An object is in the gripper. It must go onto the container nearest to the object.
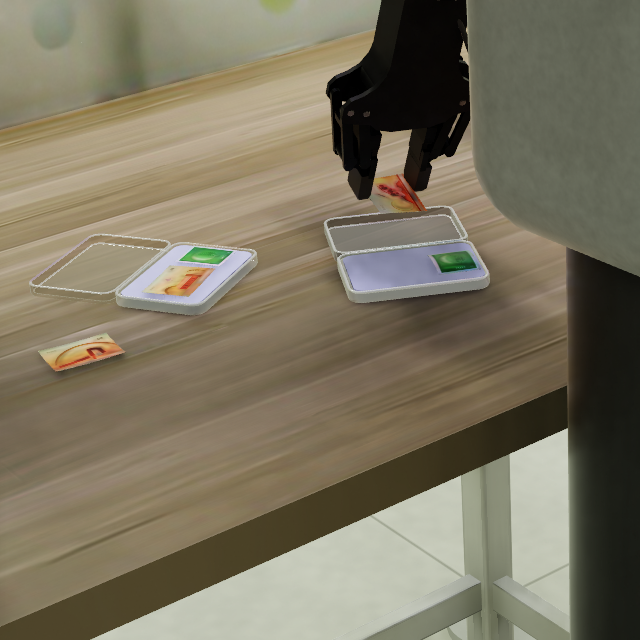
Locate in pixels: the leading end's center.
[391, 195]
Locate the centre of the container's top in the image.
[403, 247]
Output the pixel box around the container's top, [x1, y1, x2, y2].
[321, 204, 492, 295]
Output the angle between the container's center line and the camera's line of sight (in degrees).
67
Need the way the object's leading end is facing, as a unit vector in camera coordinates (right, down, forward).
[-0.09, 0.81, 0.58]
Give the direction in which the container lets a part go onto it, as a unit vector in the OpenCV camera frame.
[0.07, 0.90, 0.43]
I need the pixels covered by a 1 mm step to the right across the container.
1.7
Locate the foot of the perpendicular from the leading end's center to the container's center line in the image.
[400, 203]
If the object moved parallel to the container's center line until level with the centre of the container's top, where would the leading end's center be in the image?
[394, 239]
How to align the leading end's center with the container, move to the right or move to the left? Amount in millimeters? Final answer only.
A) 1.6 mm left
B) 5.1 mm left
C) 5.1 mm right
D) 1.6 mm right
C
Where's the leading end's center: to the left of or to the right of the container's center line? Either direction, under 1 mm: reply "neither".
left
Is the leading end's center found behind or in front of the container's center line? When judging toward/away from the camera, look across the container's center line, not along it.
behind
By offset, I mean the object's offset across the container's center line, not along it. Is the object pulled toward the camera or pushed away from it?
pushed
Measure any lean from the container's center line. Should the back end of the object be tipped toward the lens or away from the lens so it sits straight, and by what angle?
Away from the lens, 10°
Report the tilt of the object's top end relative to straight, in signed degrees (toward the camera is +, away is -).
+10°
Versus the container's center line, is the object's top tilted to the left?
no
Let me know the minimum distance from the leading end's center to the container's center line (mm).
13.9
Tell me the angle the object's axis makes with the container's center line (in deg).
14
